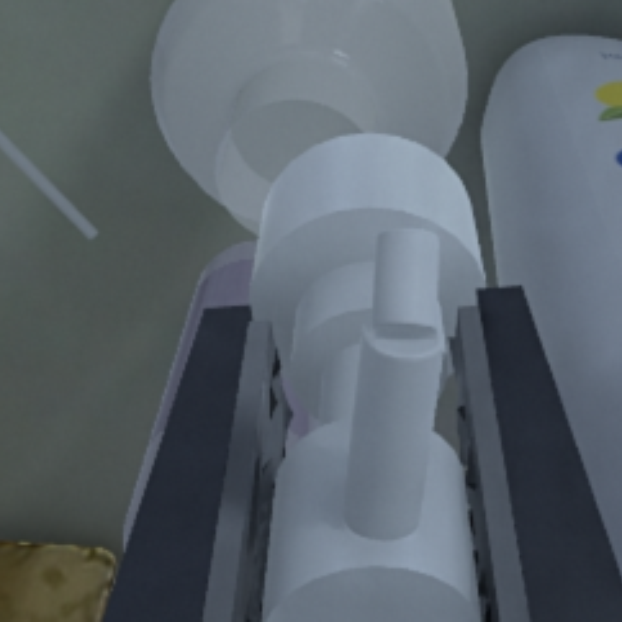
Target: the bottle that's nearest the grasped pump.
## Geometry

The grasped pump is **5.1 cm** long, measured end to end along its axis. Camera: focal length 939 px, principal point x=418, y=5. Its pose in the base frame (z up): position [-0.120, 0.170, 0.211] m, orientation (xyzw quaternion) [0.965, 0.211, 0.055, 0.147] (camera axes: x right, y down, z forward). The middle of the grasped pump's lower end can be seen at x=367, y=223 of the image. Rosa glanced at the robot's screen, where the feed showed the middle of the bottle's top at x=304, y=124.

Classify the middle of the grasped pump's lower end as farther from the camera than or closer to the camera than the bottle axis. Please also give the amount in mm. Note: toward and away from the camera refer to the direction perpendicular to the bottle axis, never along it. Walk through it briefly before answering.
Leading end at x=367, y=223, bottle at x=304, y=124
Gap along the axis ≈ 14.7 mm
Pushed straight on, it lands at x=368, y=165
Its miss has a component of 36.4 px farther from the camera
Scale that way ≈ 6.83 px/mm
Offset = 36.4 / 6.83 = 5.3 mm
Answer: 5.3 mm farther
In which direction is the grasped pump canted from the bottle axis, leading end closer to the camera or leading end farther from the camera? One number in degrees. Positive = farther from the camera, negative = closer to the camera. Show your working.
Leading end at x=367, y=223
30 mm back along its center line: x=372, y=408
If it were straight, that would be at x=365, y=402
The difference has a component of 6.2 px farther from the camera
At about 9.28 px/mm, that's 6.2 / 9.28 = 0.7 mm
Its tail end leans asin(0.7 / 30) = 1° that way, so its leading end points closer to the camera
Answer: -1
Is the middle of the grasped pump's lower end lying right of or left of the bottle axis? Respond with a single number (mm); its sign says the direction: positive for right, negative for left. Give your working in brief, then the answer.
Leading end at x=367, y=223, bottle at x=304, y=124
Gap along the axis ≈ 14.7 mm
Pushed straight on, it lands at x=368, y=165
Its miss has a component of 67.6 px right
Scale that way ≈ 7.55 px/mm
Offset = 67.6 / 7.55 = 9.0 mm
Answer: 9.0
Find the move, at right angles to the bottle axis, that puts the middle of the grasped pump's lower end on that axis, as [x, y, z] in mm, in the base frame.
[-10.2, 2.1, 0.0]
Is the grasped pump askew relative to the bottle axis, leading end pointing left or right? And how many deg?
1 degree left
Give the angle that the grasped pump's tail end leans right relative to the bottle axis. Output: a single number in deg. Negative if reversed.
1
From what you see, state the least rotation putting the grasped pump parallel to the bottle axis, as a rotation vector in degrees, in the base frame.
[-1, -2, 0]
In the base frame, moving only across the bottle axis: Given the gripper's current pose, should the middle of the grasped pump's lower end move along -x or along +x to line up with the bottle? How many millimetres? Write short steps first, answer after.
Move right ≈ -8.9 mm, along [0.94, 0.33, 0.00]
Move farther from the camera ≈ -5.3 mm, along [0.33, -0.94, 0.00]
x: -8.9 × 0.94 + -5.3 × 0.33 = -10.1 mm
Answer: 10.1 mm -x
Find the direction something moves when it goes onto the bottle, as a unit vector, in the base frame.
[0.00, 0.00, -1.00]
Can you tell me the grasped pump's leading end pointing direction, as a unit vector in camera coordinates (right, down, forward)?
[-0.06, -0.33, 0.94]
